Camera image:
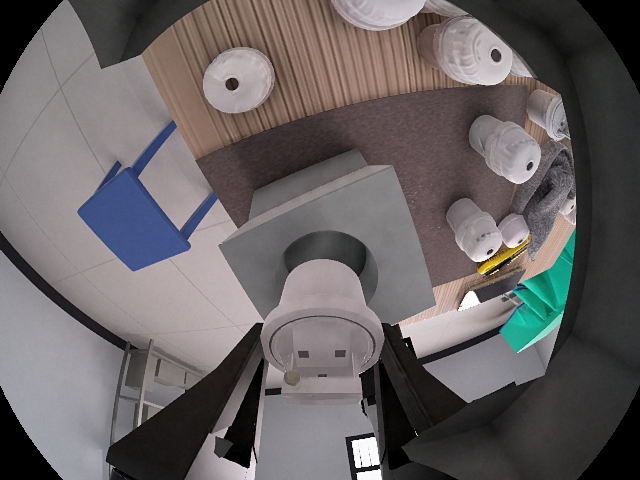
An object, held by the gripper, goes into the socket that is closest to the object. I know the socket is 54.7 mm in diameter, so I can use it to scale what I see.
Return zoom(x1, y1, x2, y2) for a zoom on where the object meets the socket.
zoom(220, 190, 510, 480)
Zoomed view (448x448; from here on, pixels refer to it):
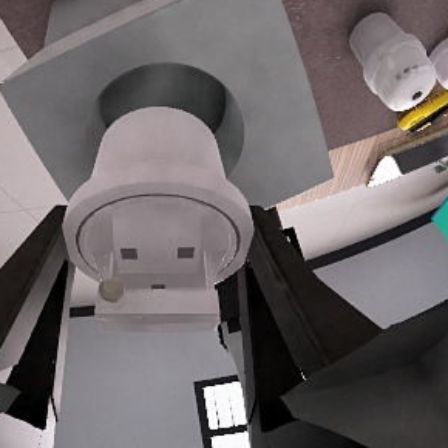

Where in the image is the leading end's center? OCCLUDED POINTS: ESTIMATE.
[158, 156]

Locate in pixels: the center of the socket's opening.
[165, 140]

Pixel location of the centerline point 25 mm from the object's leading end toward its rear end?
[158, 212]

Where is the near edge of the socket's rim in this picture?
[162, 62]

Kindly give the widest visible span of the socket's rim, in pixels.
159

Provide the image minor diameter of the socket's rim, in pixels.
142

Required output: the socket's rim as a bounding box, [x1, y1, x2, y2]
[85, 63, 244, 204]

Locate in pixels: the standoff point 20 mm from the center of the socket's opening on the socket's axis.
[167, 171]

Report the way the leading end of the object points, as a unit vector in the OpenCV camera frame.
[0.01, -0.46, 0.89]

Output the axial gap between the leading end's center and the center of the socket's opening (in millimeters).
4.9

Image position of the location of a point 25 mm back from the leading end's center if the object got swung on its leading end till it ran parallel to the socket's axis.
[159, 200]

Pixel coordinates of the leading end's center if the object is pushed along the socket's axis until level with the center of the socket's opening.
[158, 149]

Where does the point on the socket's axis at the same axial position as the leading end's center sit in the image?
[165, 147]

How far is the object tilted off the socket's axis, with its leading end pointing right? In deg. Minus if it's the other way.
1

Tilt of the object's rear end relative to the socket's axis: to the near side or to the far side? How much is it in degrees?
10° to the far side

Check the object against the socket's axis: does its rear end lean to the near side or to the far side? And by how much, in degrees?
10° to the far side

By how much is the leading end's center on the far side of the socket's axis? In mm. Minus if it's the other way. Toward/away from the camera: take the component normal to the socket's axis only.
3.2
